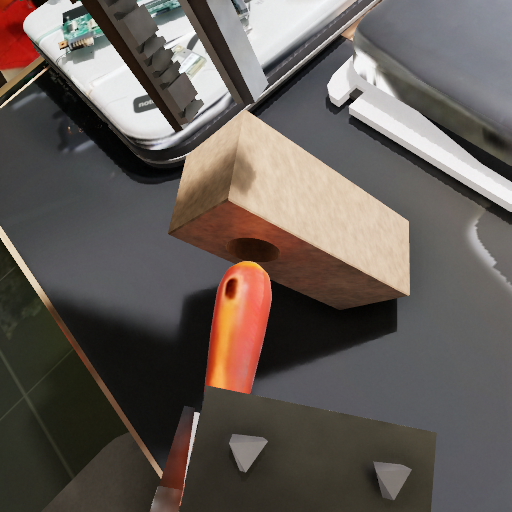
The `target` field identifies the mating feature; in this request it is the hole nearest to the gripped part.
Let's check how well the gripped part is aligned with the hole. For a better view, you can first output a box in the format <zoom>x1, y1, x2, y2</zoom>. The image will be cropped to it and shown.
<zoom>140, 200, 390, 450</zoom>
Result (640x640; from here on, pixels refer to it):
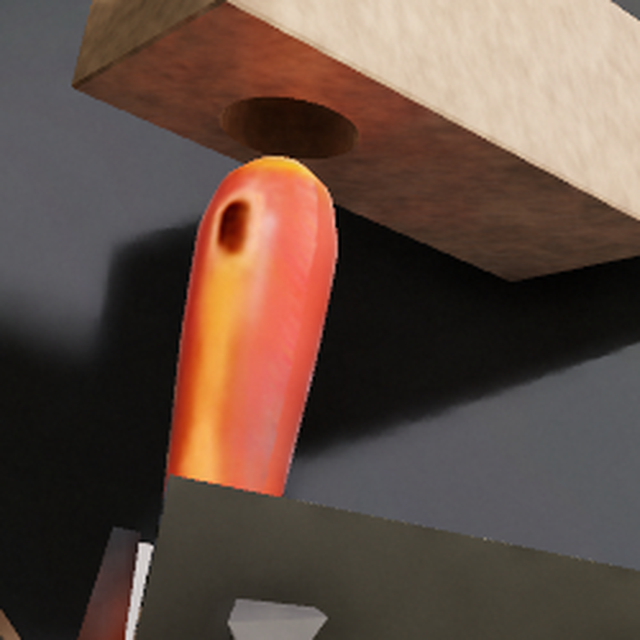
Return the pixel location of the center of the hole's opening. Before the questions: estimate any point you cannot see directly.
(289, 129)
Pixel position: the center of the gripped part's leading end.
(281, 166)
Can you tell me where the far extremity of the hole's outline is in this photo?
(284, 157)
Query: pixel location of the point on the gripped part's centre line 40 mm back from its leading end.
(233, 430)
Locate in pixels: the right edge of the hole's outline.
(358, 140)
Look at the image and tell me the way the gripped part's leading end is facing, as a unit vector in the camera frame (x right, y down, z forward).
[0.16, -0.90, 0.41]
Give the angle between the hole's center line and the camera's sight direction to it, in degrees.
64.8°
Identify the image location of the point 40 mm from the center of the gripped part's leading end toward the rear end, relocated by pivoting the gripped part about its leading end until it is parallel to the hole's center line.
(241, 431)
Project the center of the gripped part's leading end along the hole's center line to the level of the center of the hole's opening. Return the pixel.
(288, 117)
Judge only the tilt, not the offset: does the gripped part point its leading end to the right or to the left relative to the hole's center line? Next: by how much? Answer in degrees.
right, 1.5°
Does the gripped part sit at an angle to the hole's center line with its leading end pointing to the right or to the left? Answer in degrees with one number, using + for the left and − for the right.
-1.5
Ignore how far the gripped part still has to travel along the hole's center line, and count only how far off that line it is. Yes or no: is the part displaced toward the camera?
Yes
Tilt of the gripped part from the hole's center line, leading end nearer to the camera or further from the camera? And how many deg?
nearer, 0.4°
